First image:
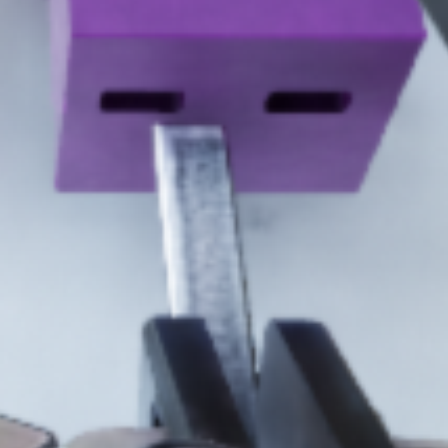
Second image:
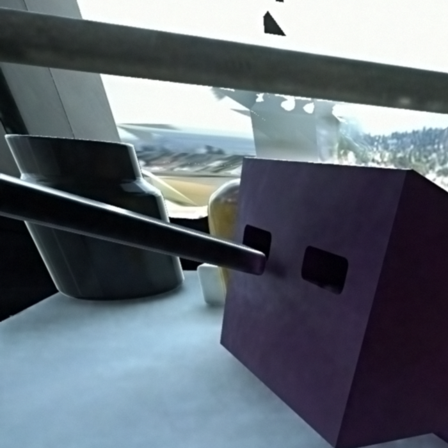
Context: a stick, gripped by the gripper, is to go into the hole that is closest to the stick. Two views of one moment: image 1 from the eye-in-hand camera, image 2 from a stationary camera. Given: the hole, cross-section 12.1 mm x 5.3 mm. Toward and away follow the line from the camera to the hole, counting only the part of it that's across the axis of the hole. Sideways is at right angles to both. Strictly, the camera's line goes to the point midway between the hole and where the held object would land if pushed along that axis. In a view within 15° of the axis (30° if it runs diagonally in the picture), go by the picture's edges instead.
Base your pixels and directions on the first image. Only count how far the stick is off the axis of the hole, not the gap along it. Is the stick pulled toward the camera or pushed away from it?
pushed
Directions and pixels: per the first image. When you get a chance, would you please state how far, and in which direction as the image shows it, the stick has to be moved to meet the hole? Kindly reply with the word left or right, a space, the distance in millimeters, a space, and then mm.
left 6.4 mm
